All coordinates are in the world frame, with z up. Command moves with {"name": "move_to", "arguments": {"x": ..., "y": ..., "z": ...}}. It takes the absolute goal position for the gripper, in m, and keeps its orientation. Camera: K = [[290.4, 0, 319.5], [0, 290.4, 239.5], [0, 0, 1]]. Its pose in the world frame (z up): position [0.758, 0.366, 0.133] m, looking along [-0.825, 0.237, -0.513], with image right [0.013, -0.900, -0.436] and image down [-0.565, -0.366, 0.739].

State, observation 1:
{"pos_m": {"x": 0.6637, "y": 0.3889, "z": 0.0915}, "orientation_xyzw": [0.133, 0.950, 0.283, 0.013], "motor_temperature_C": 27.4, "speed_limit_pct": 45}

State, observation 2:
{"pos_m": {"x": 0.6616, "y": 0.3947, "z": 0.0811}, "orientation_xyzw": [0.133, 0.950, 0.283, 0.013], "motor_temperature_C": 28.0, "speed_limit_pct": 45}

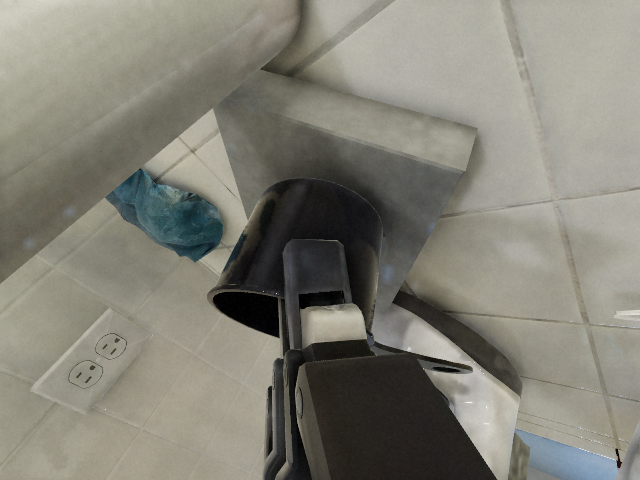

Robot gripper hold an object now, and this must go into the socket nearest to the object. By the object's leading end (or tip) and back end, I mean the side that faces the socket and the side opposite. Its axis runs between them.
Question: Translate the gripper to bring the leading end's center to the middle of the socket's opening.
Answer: {"name": "move_to", "arguments": {"x": 0.6397, "y": 0.3933, "z": 0.0723}}

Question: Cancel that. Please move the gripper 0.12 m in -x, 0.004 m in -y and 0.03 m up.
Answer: {"name": "move_to", "arguments": {"x": 0.5416, "y": 0.3907, "z": 0.1111}}
